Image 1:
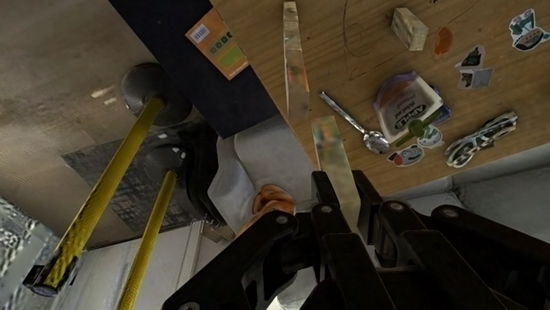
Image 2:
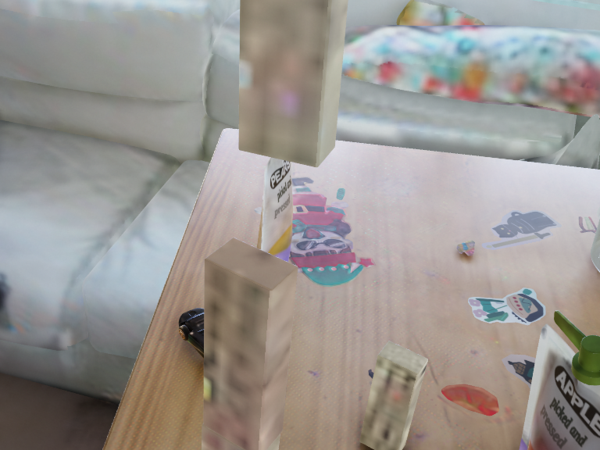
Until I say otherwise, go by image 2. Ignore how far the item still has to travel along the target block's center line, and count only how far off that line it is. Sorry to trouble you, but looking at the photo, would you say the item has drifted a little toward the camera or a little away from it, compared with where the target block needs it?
away
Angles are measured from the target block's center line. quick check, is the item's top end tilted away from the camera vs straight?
yes
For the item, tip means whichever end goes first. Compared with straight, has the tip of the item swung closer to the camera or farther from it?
closer
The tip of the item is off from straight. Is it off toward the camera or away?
toward
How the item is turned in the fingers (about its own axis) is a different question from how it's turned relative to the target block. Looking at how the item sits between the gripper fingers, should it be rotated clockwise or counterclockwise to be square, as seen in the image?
Clockwise
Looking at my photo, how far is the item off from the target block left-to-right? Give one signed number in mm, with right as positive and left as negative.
+8.3 mm
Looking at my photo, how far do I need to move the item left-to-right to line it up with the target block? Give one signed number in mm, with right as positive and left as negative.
-8.3 mm
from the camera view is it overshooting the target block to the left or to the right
to the right
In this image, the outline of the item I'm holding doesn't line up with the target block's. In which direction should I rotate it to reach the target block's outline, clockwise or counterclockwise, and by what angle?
Clockwise, 10°.
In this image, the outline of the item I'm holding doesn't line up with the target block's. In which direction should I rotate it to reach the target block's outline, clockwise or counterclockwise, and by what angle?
Clockwise, 10°.
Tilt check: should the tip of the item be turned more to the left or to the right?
left
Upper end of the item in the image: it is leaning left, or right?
left
